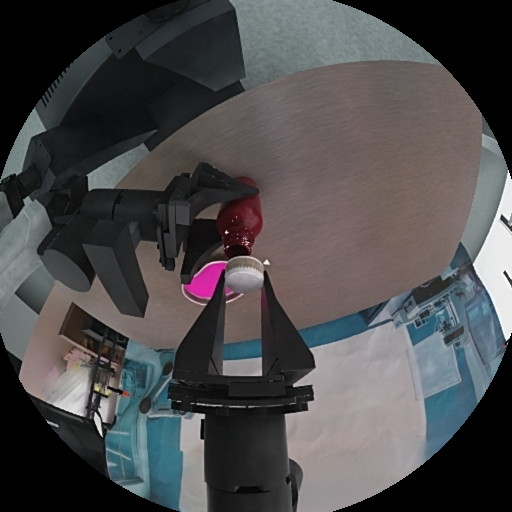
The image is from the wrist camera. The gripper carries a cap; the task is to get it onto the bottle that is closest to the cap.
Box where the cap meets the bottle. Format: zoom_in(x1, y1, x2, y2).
zoom_in(170, 210, 280, 320)
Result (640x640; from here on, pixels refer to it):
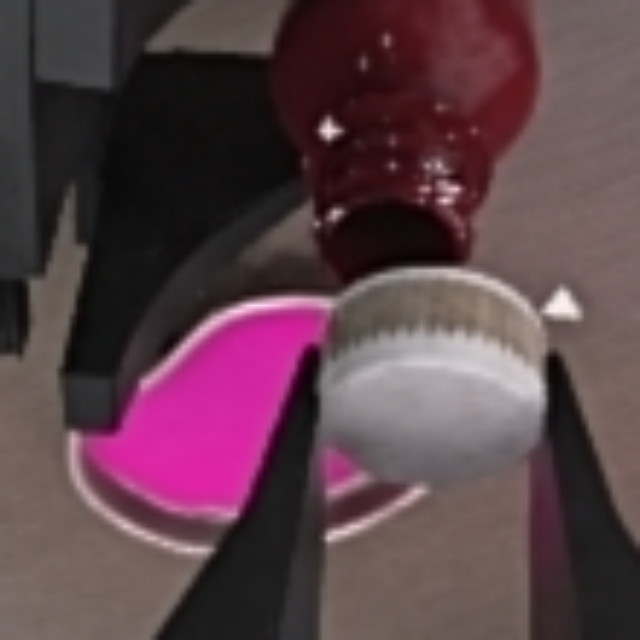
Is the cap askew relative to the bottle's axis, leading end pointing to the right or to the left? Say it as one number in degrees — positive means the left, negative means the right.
-1
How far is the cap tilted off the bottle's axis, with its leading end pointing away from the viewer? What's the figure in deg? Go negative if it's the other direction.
-3
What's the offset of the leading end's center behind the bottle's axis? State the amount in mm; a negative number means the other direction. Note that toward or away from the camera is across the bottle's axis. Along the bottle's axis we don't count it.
-10.5
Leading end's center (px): (432, 340)
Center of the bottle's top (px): (391, 250)
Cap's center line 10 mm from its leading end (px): (430, 400)
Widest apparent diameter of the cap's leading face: 222 px
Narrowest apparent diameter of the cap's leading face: 139 px
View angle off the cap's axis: 51°
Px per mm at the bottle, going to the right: 6.2
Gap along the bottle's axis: 28.5 mm
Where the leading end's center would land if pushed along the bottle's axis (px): (436, 203)
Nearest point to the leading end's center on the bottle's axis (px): (381, 387)
